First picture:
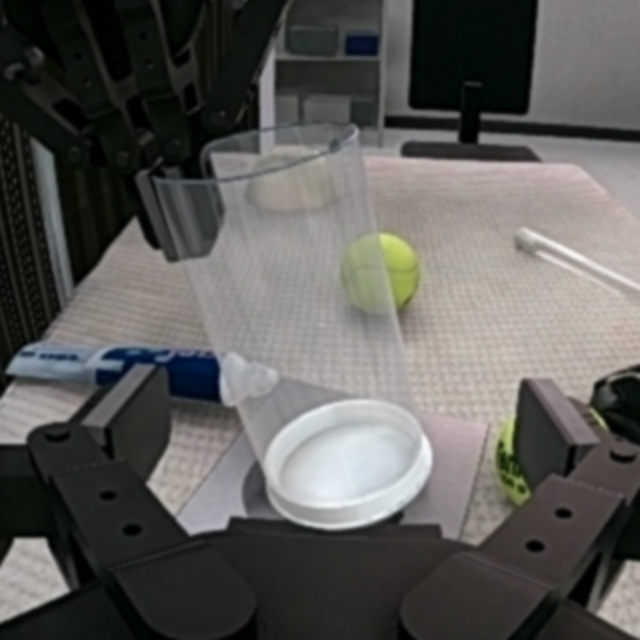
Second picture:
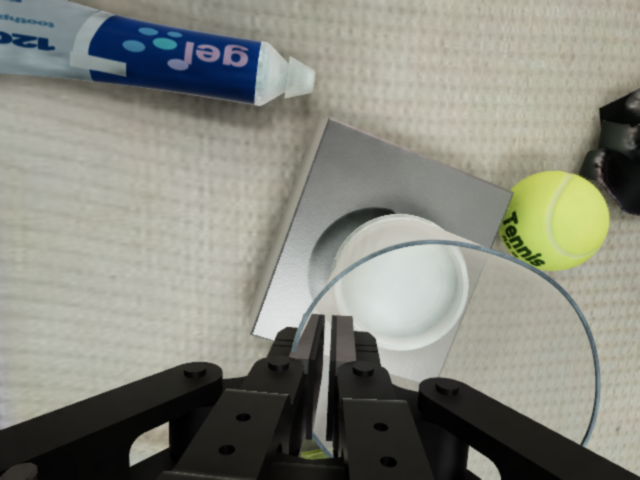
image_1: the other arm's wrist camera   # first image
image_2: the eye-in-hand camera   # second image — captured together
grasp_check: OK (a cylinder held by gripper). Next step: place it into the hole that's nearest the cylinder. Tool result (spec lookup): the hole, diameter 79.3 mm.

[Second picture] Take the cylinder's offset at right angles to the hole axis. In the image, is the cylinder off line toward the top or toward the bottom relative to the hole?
Toward the bottom
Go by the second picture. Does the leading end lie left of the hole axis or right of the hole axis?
right
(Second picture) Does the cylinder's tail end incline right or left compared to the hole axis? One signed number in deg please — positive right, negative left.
-13.9
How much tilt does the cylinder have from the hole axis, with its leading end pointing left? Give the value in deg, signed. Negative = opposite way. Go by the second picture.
-13.9
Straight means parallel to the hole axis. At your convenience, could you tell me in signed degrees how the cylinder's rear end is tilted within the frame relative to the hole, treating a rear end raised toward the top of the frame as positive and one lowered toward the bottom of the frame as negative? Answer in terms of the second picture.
+3.2°
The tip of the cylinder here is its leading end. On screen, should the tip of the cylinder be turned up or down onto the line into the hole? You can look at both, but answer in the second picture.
up
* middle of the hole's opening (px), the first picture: (325, 489)
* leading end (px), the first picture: (348, 469)
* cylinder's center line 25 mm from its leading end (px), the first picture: (336, 429)
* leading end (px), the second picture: (398, 281)
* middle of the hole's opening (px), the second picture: (372, 273)
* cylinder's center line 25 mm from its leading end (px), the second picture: (402, 290)
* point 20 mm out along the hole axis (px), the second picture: (382, 281)
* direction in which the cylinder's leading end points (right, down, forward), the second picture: [0.07, -0.11, 0.99]
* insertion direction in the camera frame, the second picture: [-0.18, -0.16, 0.97]
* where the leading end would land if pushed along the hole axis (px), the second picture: (389, 274)
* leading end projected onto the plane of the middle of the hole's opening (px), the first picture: (347, 492)
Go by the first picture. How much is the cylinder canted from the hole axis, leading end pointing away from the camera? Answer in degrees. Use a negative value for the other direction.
-2.9
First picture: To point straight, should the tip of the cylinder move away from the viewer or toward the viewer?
away
